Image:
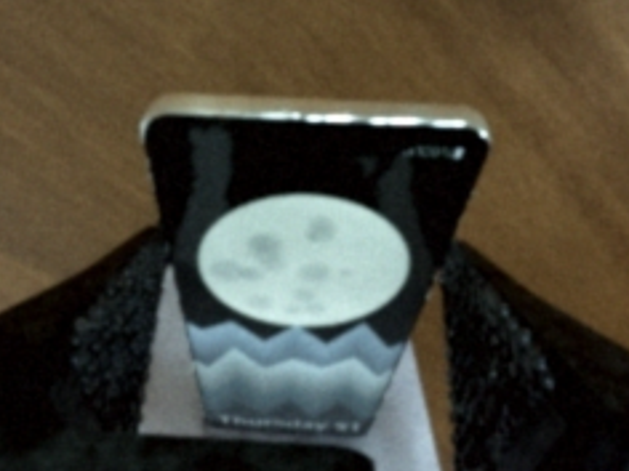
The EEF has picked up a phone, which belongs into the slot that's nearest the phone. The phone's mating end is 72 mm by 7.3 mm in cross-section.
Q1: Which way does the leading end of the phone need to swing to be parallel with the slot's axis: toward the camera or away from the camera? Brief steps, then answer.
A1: Leading end at (286, 426)
50 mm back along its center line: (291, 374)
If it were straight, that would be at (293, 362)
The difference has a component of 12.0 px toward the camera
At about 2.25 px/mm, that's 12.0 / 2.25 = 5.3 mm
Its back end leans asin(5.3 / 50) = 6° that way, so its leading end points away from the camera
Answer: toward

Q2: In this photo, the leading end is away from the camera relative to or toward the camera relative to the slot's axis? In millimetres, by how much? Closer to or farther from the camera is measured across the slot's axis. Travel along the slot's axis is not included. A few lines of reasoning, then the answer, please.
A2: Leading end at (286, 426), slot at (283, 426)
Gap along the axis ≈ 0.6 mm
Pushed straight in, it lands at (286, 426)
Its miss has a component of 0.2 px toward the camera
Scale that way ≈ 2.05 px/mm
Offset = 0.2 / 2.05 = 0.1 mm
Answer: toward, 0.1 mm

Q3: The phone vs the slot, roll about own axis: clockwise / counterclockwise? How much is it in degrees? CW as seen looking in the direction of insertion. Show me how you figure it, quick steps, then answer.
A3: Across its leading end, its midline runs from (213, 421) to (359, 430)
Matched to the slot, that would run from (213, 425) to (359, 426)
So it's rolled about 3° clockwise
Answer: clockwise, 3 degrees

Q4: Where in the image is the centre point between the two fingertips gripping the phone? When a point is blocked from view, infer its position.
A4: (303, 250)

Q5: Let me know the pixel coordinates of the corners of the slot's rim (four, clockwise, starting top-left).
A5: (201, 416), (363, 417), (366, 436), (199, 434)

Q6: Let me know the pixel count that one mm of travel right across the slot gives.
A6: 2.2

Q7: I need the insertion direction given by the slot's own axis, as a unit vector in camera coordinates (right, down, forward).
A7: [-0.03, 0.68, 0.73]

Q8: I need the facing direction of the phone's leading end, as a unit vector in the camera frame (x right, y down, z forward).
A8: [-0.01, 0.60, 0.80]

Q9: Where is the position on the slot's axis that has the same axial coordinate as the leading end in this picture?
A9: (283, 425)
